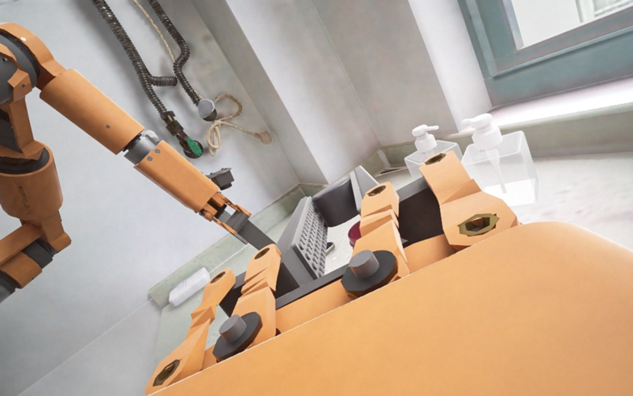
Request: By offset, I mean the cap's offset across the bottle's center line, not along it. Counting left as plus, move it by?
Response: -5.6 mm
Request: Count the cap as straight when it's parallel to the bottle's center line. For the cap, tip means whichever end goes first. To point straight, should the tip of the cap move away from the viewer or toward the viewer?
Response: away
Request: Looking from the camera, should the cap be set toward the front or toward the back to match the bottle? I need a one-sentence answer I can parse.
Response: It should be set toward the front.
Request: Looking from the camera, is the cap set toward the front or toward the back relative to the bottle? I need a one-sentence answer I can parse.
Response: It is set toward the back.
